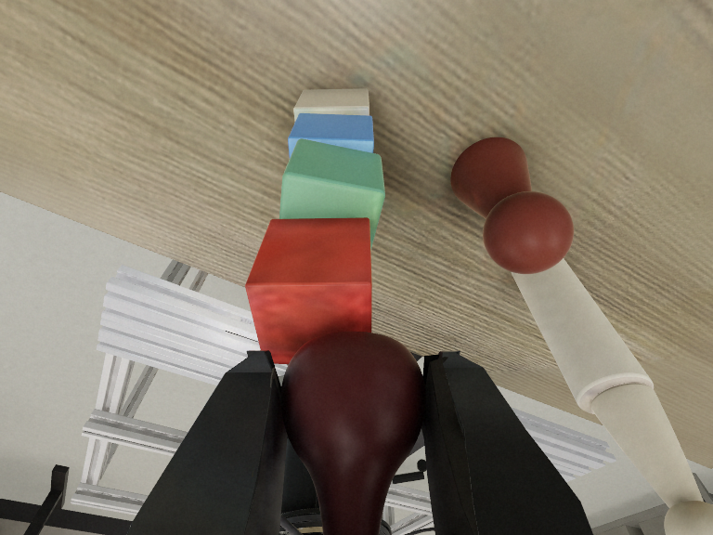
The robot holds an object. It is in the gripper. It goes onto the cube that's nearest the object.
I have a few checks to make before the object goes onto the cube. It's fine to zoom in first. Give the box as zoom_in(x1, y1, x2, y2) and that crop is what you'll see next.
zoom_in(180, 165, 550, 535)
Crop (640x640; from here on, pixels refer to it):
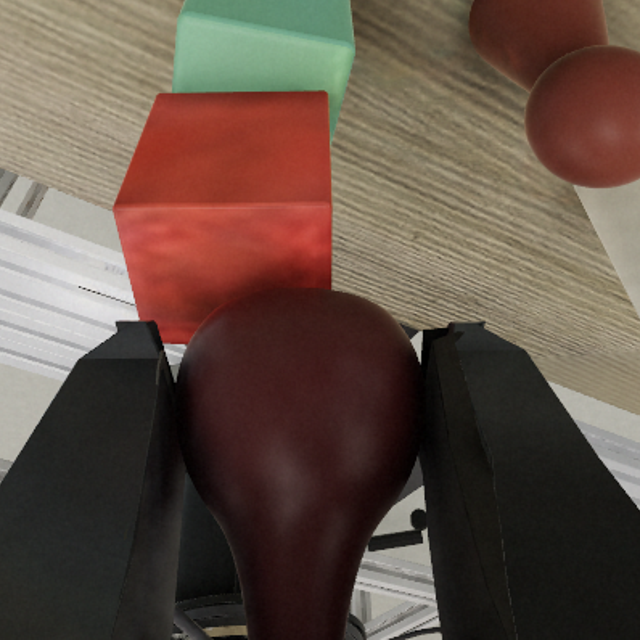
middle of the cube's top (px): (231, 285)
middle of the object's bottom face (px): (301, 335)
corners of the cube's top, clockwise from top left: (107, 204), (339, 207), (332, 350), (143, 348)
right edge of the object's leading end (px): (403, 340)
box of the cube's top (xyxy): [107, 204, 339, 350]
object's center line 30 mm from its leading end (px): (297, 584)
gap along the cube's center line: 5 mm
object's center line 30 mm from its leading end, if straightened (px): (296, 569)
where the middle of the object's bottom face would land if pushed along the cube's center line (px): (301, 310)
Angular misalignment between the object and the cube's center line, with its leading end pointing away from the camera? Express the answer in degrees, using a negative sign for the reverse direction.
-12
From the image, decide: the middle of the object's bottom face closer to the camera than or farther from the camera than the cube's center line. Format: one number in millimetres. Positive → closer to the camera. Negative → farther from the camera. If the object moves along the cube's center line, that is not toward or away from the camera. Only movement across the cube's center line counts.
-4
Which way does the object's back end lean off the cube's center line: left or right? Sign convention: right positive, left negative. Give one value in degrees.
+1
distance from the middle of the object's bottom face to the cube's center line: 11 mm
